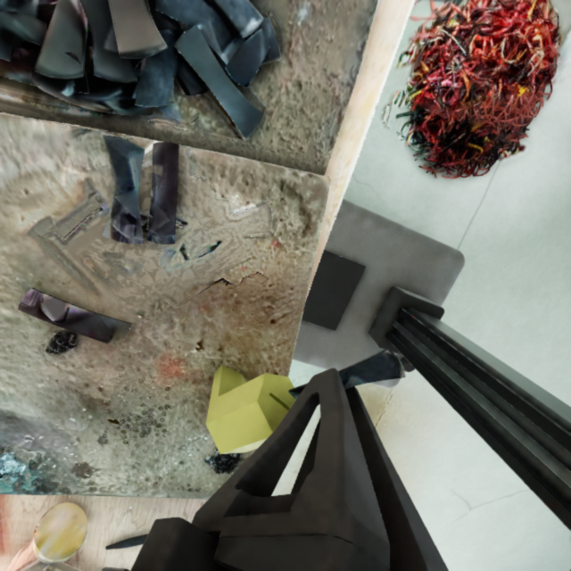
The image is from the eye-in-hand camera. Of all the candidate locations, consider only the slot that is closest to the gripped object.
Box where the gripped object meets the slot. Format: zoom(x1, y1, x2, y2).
zoom(220, 290, 420, 490)
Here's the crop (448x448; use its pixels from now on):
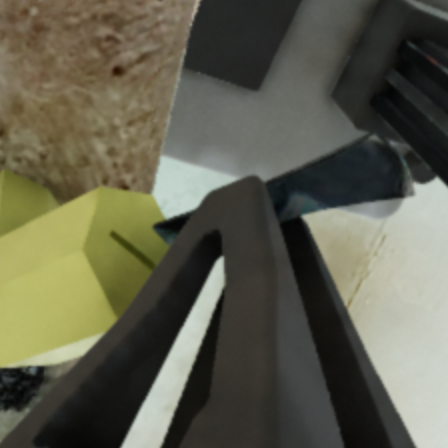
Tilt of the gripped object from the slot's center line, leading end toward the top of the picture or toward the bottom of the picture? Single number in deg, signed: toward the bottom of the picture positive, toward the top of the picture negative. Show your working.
Leading end at (174, 248)
50 mm back along its center line: (351, 179)
If it were straight, that would be at (351, 176)
The difference has a component of 2.2 px toward the bottom of the picture
At about 5.21 px/mm, that's 2.2 / 5.21 = 0.4 mm
Its back end leans asin(0.4 / 50) = 0° that way
So: 0
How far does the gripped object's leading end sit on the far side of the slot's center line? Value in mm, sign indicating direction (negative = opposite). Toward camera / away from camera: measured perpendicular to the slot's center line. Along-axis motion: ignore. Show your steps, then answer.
Leading end at (174, 248), slot at (138, 254)
Gap along the axis ≈ 5.2 mm
Pushed straight in, it lands at (159, 254)
Its miss has a component of 19.5 px to the far side
Scale that way ≈ 2.71 px/mm
Offset = 19.5 / 2.71 = 7.2 mm
So: 7.2
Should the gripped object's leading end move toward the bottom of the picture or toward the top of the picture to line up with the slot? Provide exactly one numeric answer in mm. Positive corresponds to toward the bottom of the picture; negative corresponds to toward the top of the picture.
-1.8
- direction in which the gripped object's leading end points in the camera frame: [-0.70, 0.48, 0.52]
